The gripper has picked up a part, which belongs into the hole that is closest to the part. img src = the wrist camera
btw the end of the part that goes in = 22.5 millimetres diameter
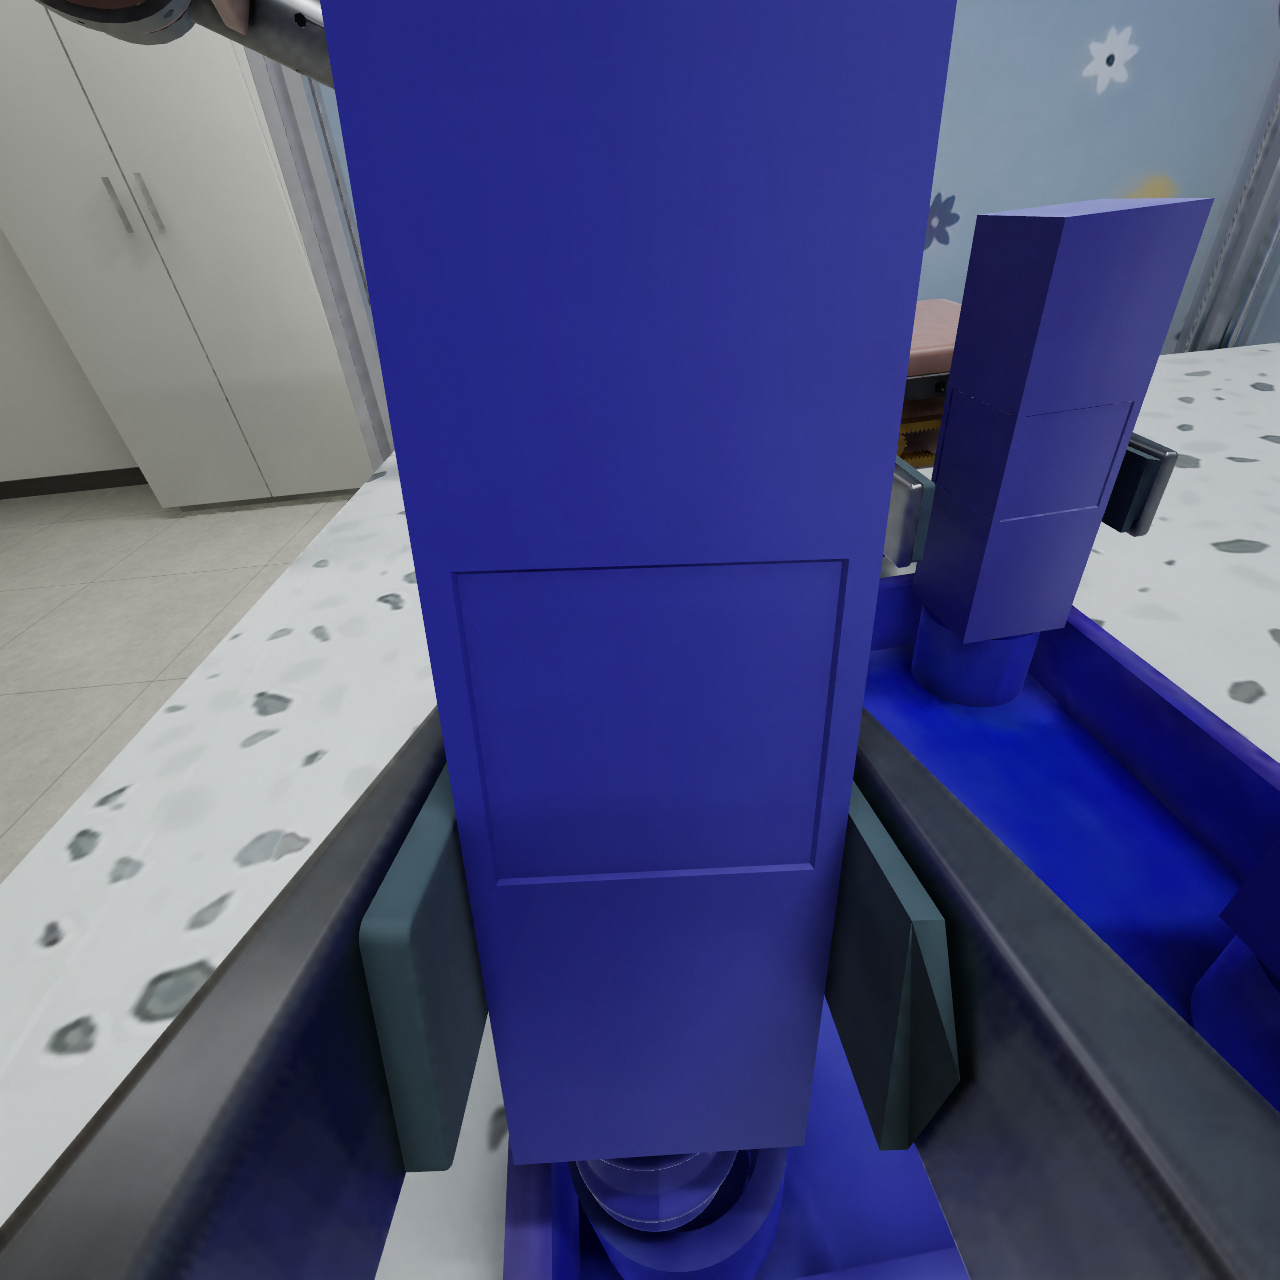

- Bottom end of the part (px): (653, 1142)
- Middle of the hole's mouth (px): (674, 1119)
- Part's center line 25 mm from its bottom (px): (650, 1020)
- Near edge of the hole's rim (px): (699, 1229)
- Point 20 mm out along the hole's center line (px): (664, 1062)
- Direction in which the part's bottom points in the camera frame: [0.02, 0.92, 0.39]
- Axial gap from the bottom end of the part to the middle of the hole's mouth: 4.2 mm
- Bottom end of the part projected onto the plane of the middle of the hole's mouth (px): (655, 1153)
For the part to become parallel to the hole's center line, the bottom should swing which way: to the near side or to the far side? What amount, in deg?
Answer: 11 deg to the far side
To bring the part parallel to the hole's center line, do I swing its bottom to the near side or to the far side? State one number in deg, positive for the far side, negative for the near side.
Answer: 11
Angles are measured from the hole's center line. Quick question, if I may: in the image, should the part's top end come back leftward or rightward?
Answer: It should come back 7° leftward.
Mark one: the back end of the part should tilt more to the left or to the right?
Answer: left
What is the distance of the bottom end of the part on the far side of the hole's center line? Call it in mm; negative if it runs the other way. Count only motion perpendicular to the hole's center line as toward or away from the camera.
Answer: -3.2
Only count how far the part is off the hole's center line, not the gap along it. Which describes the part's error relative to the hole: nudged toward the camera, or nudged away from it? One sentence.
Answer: It's nudged toward the camera.
